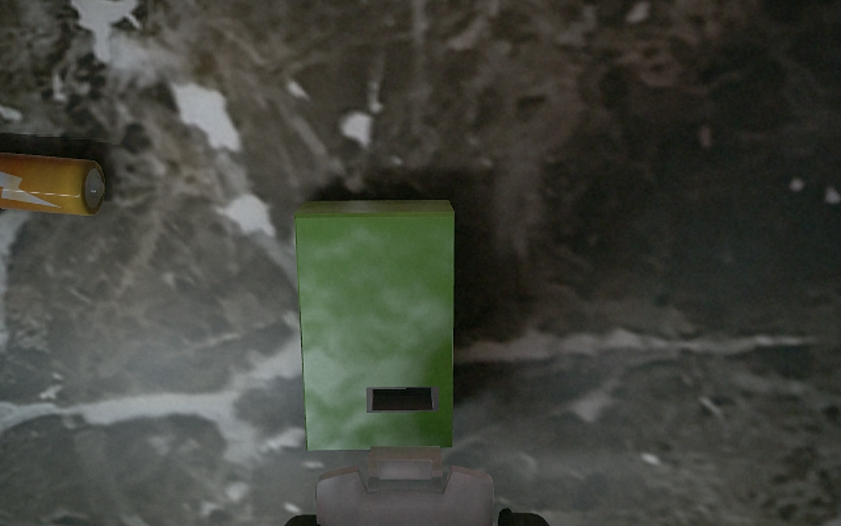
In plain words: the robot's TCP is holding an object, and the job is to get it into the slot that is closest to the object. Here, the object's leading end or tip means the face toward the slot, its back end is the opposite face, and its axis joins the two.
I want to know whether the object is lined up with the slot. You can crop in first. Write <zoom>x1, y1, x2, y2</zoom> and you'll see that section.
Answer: <zoom>290, 296, 520, 526</zoom>
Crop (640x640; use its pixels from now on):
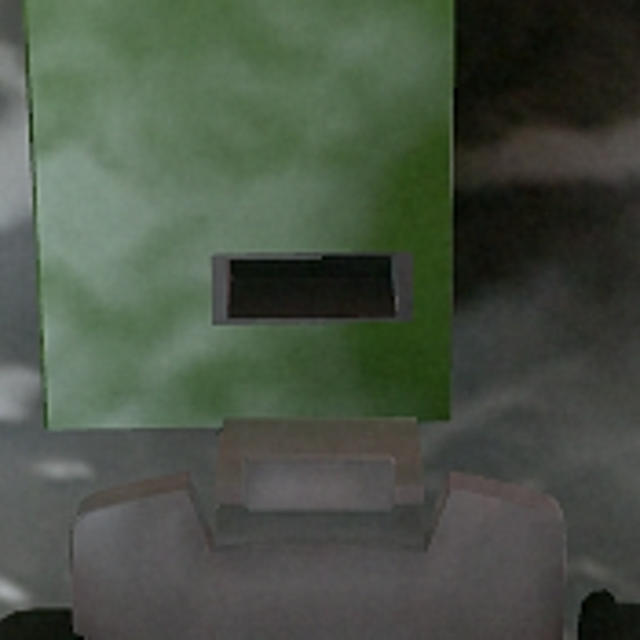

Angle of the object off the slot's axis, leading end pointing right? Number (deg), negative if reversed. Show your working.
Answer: Leading end at (320, 426)
10 mm back along its center line: (318, 528)
If it were straight, that would be at (322, 531)
The difference has a component of 3.0 px left
At about 20.23 px/mm, that's 3.0 / 20.23 = 0.1 mm
Its back end leans asin(0.1 / 10) = 1° that way, so its leading end points right
Answer: 1

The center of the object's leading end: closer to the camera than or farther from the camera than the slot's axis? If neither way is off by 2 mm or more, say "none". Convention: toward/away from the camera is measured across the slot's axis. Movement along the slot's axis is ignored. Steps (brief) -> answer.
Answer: Leading end at (320, 426), slot at (311, 288)
Gap along the axis ≈ 23.0 mm
Pushed straight in, it lands at (317, 249)
Its miss has a component of 38.9 px closer to the camera
Scale that way ≈ 13.77 px/mm
Offset = 38.9 / 13.77 = 2.8 mm
Answer: Closer
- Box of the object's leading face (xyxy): [224, 410, 416, 443]
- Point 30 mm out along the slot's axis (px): (314, 546)
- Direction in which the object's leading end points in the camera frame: [-0.02, -0.23, 0.97]
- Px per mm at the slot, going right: 14.9
